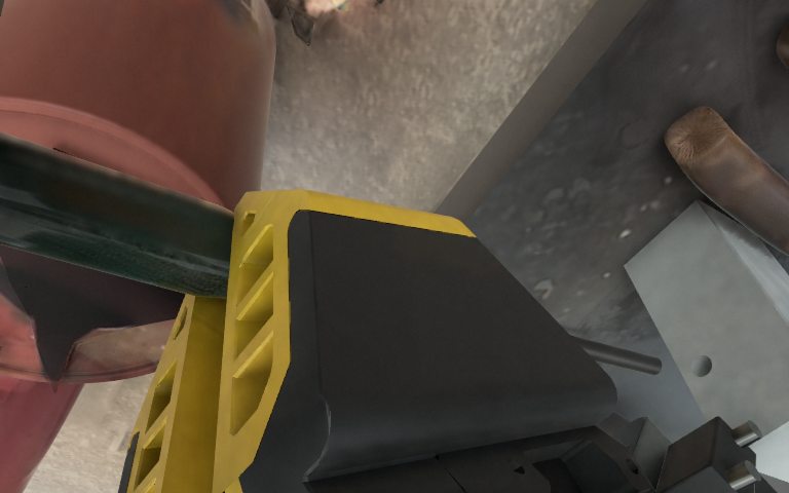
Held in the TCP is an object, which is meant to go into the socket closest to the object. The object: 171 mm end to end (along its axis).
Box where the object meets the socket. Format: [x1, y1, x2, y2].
[560, 290, 720, 450]
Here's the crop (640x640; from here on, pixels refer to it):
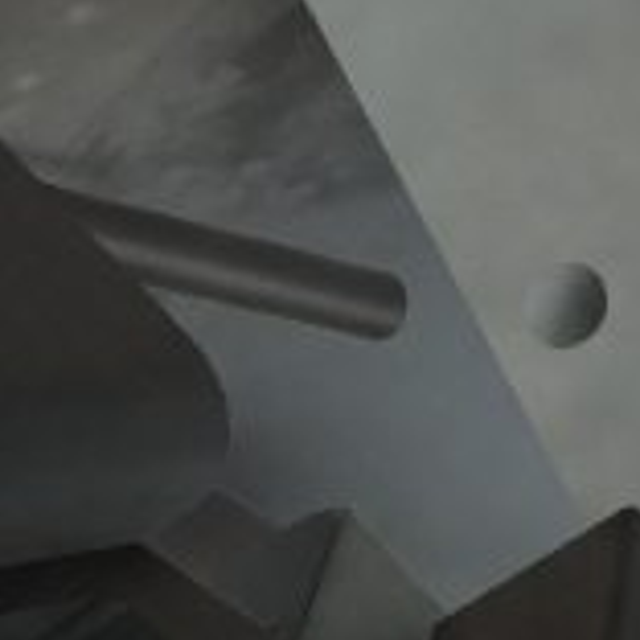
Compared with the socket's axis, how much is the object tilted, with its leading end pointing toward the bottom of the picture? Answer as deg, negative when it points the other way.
-4
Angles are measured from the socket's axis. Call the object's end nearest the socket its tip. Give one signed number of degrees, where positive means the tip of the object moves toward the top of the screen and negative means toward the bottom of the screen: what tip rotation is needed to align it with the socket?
-4
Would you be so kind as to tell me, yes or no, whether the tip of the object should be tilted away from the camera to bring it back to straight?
No
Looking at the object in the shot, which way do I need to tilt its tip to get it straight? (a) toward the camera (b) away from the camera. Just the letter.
a
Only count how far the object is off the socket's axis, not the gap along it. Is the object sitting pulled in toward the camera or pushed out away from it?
Pushed out away from the camera, 3.9 mm.
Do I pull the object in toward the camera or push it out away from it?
Pull it in toward the camera, 3.9 mm.
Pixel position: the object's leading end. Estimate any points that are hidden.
(383, 307)
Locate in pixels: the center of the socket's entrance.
(566, 305)
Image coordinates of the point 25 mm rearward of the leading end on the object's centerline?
(122, 233)
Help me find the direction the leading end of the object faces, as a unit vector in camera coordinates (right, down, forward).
[0.84, 0.27, 0.46]
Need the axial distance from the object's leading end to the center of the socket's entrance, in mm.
11.5 mm
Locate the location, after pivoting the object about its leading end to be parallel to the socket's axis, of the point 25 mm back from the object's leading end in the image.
(123, 201)
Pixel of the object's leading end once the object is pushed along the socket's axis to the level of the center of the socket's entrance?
(493, 351)
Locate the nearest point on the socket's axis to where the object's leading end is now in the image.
(455, 258)
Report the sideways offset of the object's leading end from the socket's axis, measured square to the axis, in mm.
6.3 mm
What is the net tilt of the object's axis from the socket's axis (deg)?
5 degrees
